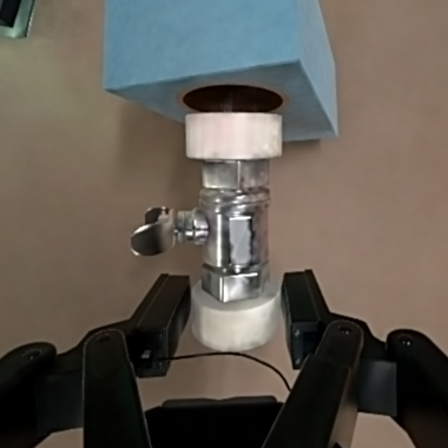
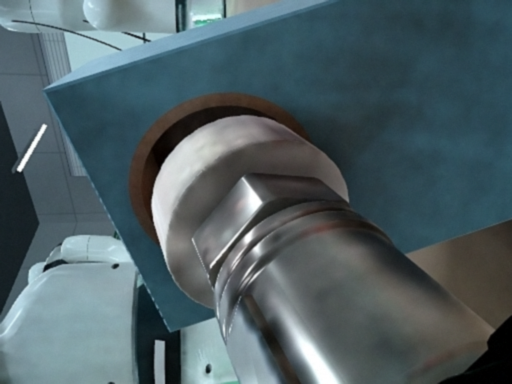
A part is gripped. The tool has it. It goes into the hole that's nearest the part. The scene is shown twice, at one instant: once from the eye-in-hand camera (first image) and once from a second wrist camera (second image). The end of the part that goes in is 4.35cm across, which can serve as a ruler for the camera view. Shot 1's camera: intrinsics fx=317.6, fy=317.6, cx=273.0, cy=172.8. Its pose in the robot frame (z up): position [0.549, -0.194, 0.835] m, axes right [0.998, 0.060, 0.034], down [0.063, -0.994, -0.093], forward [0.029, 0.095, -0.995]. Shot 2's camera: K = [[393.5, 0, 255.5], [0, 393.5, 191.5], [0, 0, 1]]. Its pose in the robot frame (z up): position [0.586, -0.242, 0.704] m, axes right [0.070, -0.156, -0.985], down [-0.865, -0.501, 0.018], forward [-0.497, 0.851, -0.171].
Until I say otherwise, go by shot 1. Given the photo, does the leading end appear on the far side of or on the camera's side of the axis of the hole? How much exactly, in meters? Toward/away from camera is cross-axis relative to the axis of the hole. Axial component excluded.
Far side, 0.002 m

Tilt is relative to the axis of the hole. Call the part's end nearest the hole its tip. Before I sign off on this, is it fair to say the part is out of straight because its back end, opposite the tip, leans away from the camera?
Yes

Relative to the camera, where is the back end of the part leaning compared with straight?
Away from the camera

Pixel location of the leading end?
(234, 115)

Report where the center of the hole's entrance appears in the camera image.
(233, 102)

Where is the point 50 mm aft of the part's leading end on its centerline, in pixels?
(235, 221)

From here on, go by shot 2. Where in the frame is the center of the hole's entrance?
(227, 188)

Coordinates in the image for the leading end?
(237, 197)

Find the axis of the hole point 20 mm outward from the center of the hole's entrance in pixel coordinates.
(236, 225)

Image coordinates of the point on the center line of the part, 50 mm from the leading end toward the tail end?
(344, 341)

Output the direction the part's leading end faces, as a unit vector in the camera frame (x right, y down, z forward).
[-0.37, -0.43, 0.83]

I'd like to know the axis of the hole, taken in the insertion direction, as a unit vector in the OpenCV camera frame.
[-0.16, -0.43, 0.89]

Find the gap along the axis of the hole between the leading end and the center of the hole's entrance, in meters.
0.006 m

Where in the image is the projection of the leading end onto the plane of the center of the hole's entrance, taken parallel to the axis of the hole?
(235, 188)

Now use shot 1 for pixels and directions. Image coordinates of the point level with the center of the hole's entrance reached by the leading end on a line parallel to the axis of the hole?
(234, 104)

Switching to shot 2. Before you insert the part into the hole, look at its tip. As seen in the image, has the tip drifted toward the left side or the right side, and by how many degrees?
The left side, 11.6 degrees
